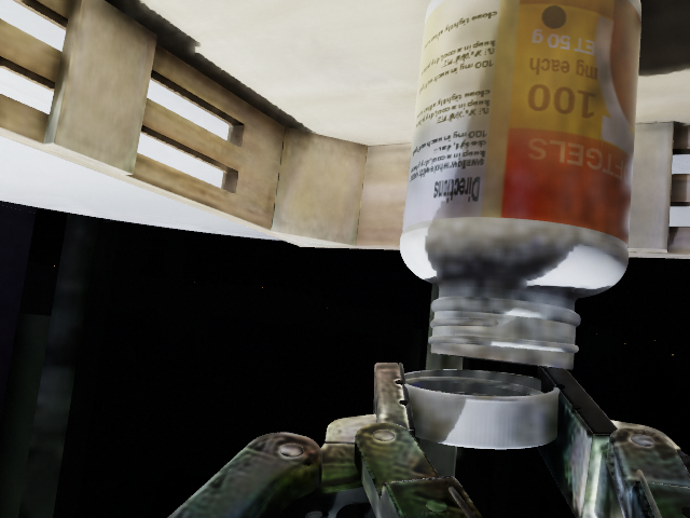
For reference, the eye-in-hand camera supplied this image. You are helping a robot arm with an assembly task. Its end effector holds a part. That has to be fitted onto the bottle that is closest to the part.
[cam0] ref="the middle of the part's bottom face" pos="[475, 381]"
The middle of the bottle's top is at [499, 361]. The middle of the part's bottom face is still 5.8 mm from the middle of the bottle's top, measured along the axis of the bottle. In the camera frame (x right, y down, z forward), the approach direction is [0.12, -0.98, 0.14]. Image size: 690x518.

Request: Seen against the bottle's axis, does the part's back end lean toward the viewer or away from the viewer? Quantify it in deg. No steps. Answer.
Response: 8° away
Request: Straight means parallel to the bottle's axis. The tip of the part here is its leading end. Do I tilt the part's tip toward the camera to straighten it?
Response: No.
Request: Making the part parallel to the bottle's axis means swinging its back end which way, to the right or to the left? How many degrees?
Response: 4° left
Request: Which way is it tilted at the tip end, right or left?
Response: left
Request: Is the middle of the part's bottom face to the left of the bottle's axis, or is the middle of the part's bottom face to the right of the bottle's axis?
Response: Left
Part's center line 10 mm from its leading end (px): [475, 421]
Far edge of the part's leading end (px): [477, 370]
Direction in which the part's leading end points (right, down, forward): [0.02, -1.00, 0.03]
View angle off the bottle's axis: 89°
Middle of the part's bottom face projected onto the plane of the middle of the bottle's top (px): [477, 358]
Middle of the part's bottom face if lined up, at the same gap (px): [497, 384]
